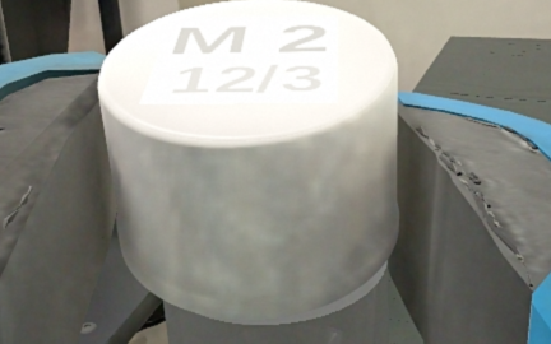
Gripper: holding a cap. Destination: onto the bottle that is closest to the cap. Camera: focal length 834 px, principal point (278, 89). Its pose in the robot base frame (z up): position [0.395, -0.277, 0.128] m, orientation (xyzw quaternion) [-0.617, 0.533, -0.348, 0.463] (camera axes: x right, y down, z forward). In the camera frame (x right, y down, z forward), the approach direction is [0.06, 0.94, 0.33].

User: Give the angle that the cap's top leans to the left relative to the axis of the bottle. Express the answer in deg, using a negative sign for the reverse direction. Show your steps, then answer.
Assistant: Lower end at (259, 216)
20 mm back along its center line: (250, 101)
If it were straight, that would be at (249, 90)
The difference has a component of 0.3 px to the right
At about 7.2 px/mm, that's 0.3 / 7.2 = 0.0 mm
Its top leans asin(0.0 / 20) = 0° that way
Final answer: 0
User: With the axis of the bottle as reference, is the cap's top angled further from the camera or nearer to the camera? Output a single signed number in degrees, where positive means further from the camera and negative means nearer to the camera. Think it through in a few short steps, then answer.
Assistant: If it were straight, the cap would be seen about 62° from end-on
It's seen about 51° from end-on
Its top leans 62 - 51 = 11° nearer to the camera, so its lower end points further from the camera
Final answer: -11
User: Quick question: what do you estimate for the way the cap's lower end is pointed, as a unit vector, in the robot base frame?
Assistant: [0.19, 0.05, -0.98]
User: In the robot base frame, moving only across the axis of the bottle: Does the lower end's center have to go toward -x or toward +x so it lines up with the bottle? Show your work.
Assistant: Move to the right ≈ 1.6 mm, along [0.24, -0.97, 0.00]
Move further from the camera ≈ 1.9 mm, along [0.97, 0.24, 0.00]
x: 1.6 × 0.24 + 1.9 × 0.97 = 2.2 mm
Final answer: +x
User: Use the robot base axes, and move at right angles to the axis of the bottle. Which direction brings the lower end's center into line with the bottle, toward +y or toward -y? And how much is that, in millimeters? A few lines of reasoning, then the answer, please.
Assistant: Move to the right ≈ 1.6 mm, along [0.24, -0.97, 0.00]
Move further from the camera ≈ 1.9 mm, along [0.97, 0.24, 0.00]
y: 1.6 × -0.97 + 1.9 × 0.24 = -1.1 mm
Final answer: 1.1 mm -y
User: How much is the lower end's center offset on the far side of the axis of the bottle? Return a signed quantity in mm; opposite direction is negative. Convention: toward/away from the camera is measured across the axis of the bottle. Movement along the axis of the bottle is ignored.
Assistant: -1.9
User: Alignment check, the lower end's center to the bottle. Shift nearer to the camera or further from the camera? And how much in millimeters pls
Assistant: 1.9 mm further
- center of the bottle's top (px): (273, 257)
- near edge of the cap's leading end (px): (266, 319)
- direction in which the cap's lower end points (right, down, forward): [0.05, 0.86, 0.51]
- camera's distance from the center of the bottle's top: 13.1 cm
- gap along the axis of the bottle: 8.2 mm
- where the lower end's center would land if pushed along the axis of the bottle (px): (263, 264)
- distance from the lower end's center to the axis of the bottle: 2.5 mm
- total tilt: 11 degrees
